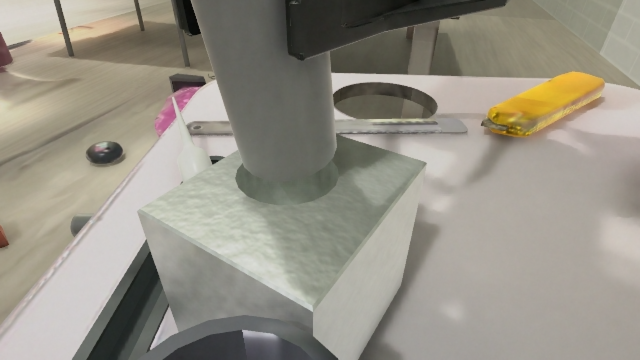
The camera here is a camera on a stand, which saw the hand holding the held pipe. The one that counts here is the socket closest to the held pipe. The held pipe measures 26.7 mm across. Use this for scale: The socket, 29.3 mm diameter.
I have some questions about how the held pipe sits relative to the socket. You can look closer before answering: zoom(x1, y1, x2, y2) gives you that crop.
zoom(190, 0, 520, 330)
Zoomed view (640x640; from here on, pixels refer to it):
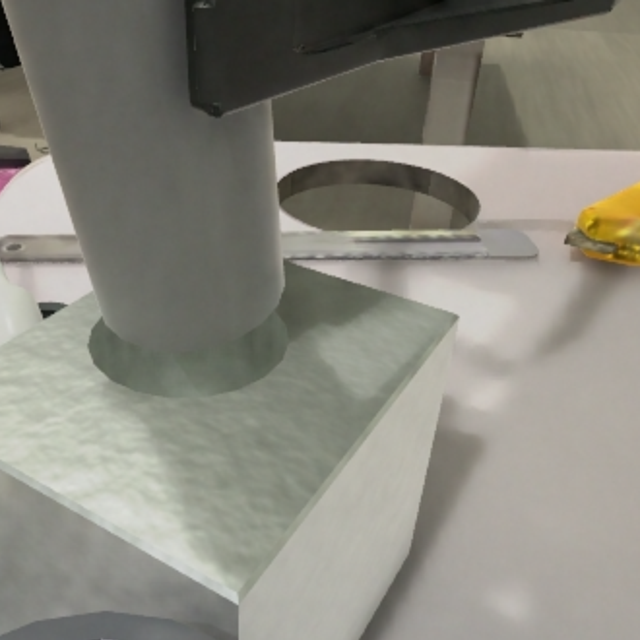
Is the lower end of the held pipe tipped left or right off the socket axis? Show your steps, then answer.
Lower end at [191, 286]
30 mm back along its center line: [152, 84]
If it were straight, that would be at [183, 69]
The difference has a component of 30.9 px left
At about 8.56 px/mm, that's 30.9 / 8.56 = 3.6 mm
Its back end leans asin(3.6 / 30) = 7° that way, so its lower end points right
=> Right
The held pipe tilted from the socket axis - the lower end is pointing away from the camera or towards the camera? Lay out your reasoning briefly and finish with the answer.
If it were straight, the held pipe would be seen about 60° from end-on
It's seen about 52° from end-on
Its back end leans 60 - 52 = 8° towards the camera, so its lower end points away from the camera
=> Away
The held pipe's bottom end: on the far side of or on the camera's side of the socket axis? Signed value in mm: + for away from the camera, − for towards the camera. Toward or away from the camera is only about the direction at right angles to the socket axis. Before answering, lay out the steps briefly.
Lower end at [191, 286], socket at [189, 335]
Gap along the axis ≈ 7.5 mm
Pushed straight in, it lands at [192, 329]
Its miss has a component of 5.8 px away from the camera
Scale that way ≈ 3.7 px/mm
Offset = 5.8 / 3.7 = 1.6 mm
=> 1.6
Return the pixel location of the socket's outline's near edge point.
[191, 398]
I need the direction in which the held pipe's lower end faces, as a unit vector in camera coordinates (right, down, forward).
[0.09, 0.71, 0.70]
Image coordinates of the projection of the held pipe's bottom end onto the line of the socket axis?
[187, 292]
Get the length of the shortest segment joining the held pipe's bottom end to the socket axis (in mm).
1.7 mm
